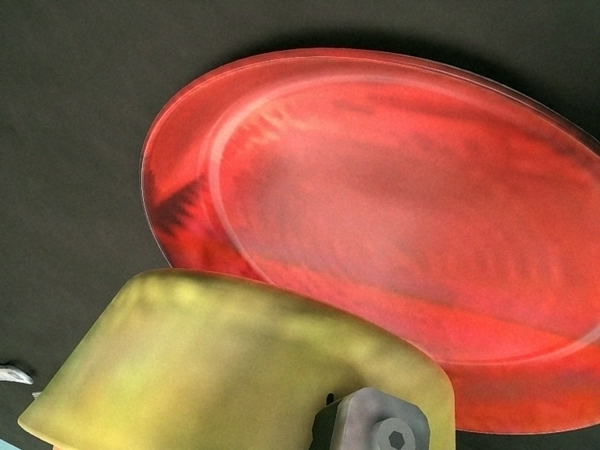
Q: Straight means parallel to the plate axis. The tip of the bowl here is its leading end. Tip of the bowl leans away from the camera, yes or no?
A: No

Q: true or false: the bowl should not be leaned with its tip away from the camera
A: false

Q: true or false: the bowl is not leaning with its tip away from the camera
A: true

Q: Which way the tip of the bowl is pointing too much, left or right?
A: It points too much to the left.

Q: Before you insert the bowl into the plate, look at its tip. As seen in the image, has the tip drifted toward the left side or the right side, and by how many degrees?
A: The left side, 5.9 degrees

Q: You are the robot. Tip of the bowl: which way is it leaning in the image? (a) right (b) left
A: b

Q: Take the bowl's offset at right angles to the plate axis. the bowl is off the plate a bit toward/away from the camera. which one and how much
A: toward, 17.0 mm

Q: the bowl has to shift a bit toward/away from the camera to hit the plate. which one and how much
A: away, 17.0 mm

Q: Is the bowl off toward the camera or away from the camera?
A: toward the camera

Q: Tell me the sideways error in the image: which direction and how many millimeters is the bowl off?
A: Left, 21.1 mm

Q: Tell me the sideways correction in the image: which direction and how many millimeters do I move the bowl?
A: Right, 21.1 mm
